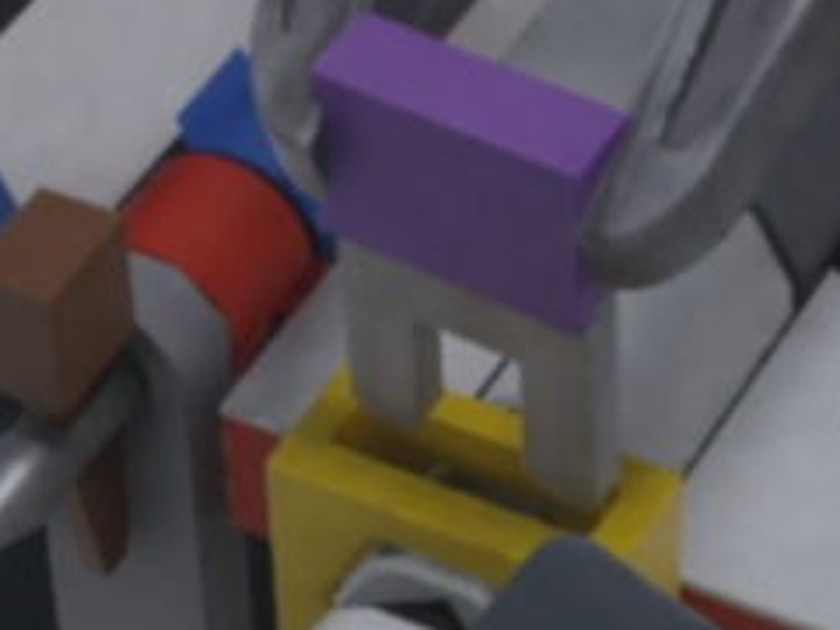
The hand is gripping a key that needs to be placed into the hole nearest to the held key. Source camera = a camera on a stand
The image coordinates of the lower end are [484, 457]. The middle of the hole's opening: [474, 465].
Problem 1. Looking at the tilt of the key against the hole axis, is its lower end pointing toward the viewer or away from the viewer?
away
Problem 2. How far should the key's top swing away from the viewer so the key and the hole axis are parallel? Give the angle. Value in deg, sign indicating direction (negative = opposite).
4
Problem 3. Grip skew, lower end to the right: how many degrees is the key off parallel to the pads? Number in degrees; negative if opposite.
0
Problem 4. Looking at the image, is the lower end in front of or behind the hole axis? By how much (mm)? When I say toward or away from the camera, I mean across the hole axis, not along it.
in front, 2.5 mm
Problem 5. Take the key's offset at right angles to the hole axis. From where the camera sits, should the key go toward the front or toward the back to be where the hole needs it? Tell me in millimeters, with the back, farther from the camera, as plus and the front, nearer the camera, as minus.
+2.5 mm
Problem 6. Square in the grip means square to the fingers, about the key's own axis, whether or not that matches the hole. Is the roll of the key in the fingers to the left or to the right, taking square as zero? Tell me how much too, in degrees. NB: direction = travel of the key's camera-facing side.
left, 6°
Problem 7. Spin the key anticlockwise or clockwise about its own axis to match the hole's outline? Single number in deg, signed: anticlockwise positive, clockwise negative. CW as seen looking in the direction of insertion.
3
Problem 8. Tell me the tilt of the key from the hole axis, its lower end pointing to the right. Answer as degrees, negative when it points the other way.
1
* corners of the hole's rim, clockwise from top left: [364, 394], [622, 489], [588, 538], [327, 440]
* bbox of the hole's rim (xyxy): [327, 394, 622, 538]
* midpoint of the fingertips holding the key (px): [457, 206]
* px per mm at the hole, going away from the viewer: 8.5
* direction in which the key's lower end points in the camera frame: [0.08, 0.69, 0.72]
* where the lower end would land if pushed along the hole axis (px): [484, 486]
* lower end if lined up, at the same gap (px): [473, 436]
